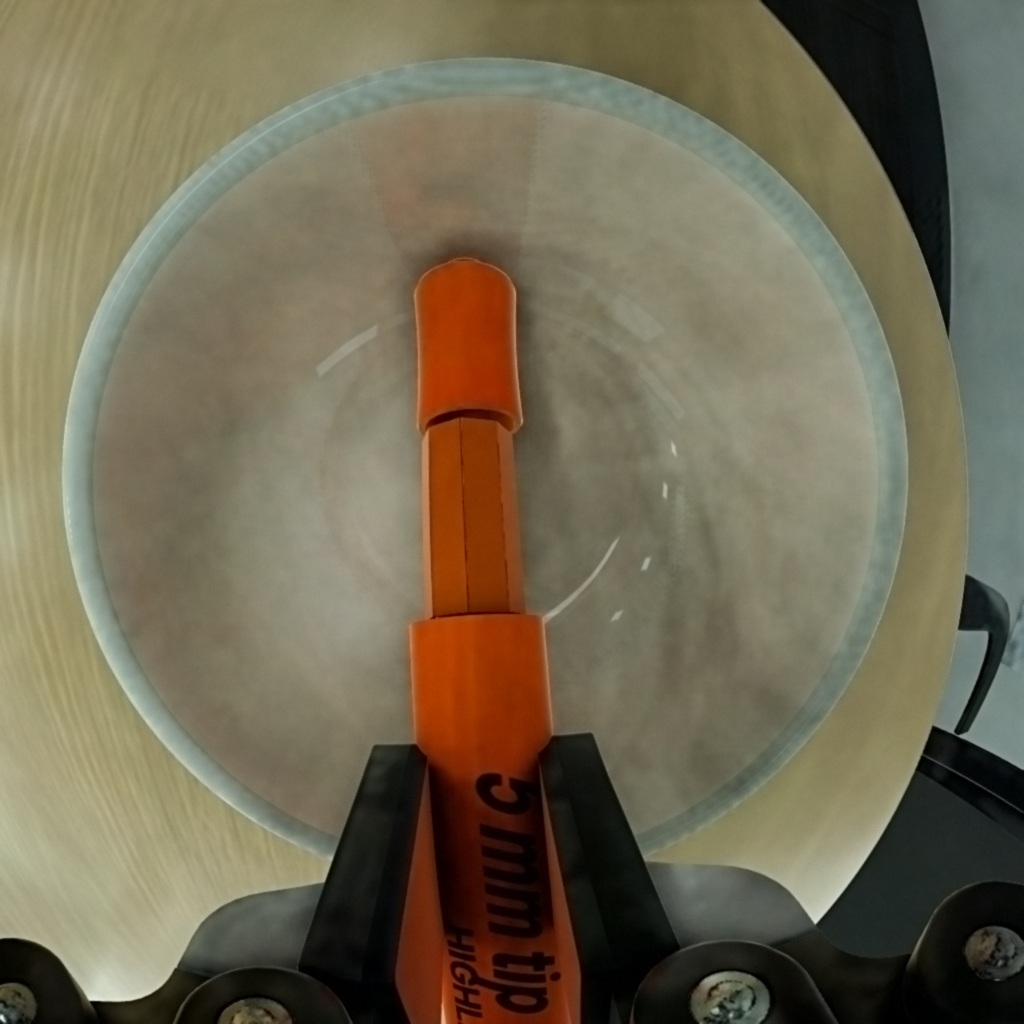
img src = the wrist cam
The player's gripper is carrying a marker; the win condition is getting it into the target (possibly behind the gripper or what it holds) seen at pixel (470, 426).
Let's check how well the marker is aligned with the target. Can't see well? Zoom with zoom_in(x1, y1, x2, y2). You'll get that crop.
zoom_in(290, 240, 730, 680)
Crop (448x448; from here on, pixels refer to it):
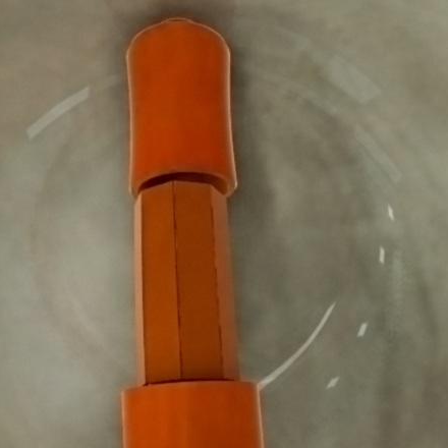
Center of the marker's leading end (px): (179, 202)
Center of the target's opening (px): (183, 190)
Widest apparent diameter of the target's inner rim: 91 px
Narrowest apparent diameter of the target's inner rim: 34 px
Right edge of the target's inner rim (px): (229, 188)
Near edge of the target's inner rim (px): (182, 171)
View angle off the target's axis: 68°
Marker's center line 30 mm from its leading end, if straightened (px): (190, 413)
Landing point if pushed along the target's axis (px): (178, 168)
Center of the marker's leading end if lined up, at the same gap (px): (184, 221)
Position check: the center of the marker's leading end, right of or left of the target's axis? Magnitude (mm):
Left, 0.6 mm
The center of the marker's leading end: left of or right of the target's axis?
Left
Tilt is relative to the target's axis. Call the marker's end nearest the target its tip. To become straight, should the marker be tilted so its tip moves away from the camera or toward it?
It should be tilted so its tip moves toward the camera.
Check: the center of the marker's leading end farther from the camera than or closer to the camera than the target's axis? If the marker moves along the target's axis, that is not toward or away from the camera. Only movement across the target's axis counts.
Closer
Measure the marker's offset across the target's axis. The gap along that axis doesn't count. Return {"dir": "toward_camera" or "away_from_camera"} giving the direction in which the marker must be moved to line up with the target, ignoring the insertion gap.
{"dir": "away_from_camera"}
